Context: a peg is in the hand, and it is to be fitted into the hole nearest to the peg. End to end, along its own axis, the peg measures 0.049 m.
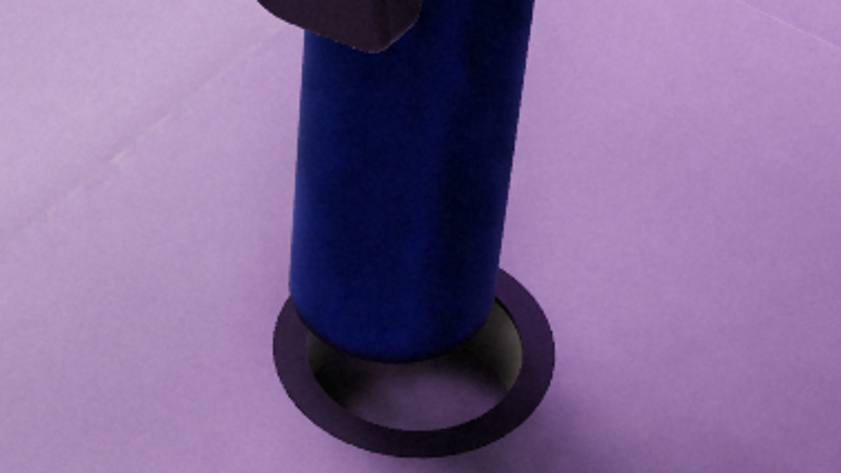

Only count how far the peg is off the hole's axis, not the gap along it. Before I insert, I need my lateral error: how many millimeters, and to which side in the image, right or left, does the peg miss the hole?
2.2 mm, left
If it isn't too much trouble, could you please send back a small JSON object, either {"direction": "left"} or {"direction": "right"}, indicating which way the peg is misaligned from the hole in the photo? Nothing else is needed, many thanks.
{"direction": "left"}
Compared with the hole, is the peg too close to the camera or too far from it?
Too far
